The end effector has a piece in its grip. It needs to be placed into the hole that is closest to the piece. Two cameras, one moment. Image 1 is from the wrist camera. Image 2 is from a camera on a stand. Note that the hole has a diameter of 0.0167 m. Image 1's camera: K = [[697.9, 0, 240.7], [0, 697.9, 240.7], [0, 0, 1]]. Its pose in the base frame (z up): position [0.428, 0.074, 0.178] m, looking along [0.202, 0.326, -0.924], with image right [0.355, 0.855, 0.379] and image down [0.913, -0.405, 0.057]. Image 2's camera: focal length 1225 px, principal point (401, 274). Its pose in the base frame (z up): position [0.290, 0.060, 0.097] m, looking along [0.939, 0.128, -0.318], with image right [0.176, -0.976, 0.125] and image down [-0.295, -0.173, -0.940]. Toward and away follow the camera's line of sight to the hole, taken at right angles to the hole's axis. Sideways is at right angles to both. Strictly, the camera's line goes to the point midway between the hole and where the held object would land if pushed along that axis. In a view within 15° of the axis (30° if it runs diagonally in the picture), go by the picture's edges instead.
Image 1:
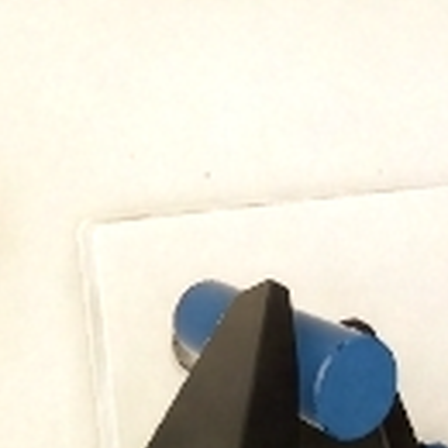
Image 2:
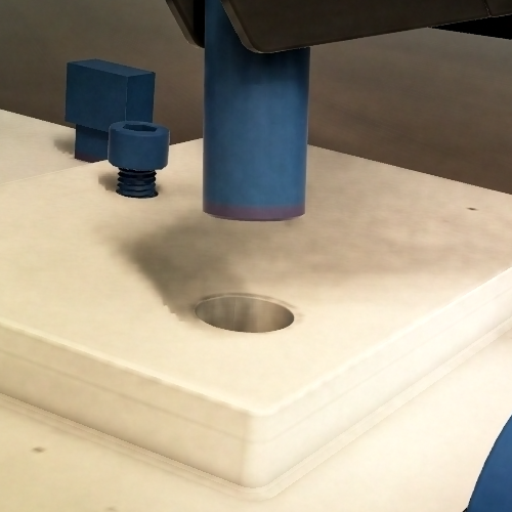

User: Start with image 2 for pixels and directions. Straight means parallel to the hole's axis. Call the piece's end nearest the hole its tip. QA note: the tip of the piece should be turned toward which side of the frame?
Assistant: Left

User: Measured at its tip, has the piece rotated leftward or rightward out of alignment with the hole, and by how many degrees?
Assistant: Rightward, 4°

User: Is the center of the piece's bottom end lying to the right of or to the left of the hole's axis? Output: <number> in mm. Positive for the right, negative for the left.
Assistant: 0.0

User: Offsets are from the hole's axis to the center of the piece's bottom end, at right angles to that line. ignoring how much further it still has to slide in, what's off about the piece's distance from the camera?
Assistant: it's too close

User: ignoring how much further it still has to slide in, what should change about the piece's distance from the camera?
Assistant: make it farther

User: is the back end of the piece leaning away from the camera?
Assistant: yes

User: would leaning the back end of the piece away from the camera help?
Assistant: no
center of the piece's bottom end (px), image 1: (206, 317)
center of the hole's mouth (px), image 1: (206, 340)
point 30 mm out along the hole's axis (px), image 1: (256, 368)
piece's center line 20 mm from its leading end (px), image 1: (257, 340)
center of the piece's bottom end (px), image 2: (253, 214)
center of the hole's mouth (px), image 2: (244, 313)
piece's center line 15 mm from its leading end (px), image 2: (256, 118)
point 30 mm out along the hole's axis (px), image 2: (260, 142)
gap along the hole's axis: 21.4 mm
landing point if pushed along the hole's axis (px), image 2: (242, 340)
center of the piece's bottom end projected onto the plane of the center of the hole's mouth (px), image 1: (176, 302)
